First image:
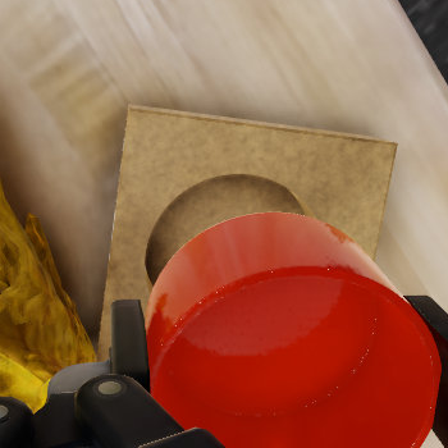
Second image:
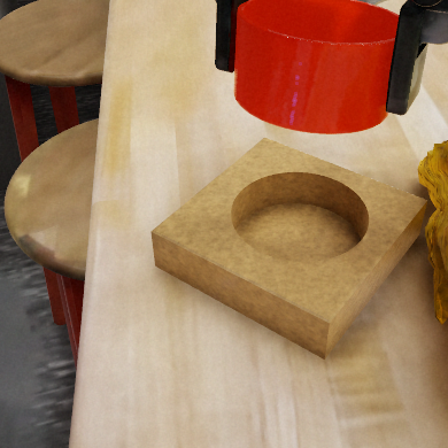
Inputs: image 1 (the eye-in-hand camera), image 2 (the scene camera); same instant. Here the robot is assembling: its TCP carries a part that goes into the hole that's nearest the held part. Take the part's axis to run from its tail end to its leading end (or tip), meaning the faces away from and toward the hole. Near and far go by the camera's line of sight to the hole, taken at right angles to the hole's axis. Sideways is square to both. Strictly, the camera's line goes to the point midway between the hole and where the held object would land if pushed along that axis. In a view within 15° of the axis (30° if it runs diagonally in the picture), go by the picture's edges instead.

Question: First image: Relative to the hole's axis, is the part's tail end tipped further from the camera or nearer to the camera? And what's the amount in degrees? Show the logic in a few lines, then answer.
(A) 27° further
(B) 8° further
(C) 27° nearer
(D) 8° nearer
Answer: Leading end at (264, 319)
30 mm back along its center line: (289, 393)
If it were straight, that would be at (292, 371)
The difference has a component of 19.0 px further from the camera
At about 4.38 px/mm, that's 19.0 / 4.38 = 4.3 mm
Its tail end leans asin(4.3 / 30) = 8° that way, so its leading end points nearer to the camera
Answer: B
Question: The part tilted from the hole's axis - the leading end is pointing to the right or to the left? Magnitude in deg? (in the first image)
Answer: 5° right
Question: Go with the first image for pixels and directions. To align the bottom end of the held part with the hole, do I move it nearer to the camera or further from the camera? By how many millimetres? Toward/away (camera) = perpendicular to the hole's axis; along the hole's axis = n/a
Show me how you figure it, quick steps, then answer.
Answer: The first image: leading end at (264, 319), hole at (236, 264)
The second image: leading end at (310, 102), hole at (299, 213)
Let g be the gap along the axis, d the offset away from the first image's camera, and s the offset to the right in the first image
s ≈ -0.6 mm
In the first image it looks 15.5 mm out along the axis: 0.32 g + 0.95 d = 15.5
In the second image it looks 43.2 mm out along the axis: 0.76 g + 0.64 d - 0.09 s = 43.2
Solving: g = 60.1 mm, d = -3.9 mm
Answer: 3.9 mm further
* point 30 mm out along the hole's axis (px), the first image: (252, 292)
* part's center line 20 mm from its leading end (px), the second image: (318, 51)
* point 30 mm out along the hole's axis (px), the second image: (303, 159)
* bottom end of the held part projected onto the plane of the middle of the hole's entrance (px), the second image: (301, 219)
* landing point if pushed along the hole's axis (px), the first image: (229, 254)
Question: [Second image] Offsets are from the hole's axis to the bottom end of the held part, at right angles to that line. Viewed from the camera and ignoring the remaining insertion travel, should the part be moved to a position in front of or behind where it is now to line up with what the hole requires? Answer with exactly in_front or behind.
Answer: behind
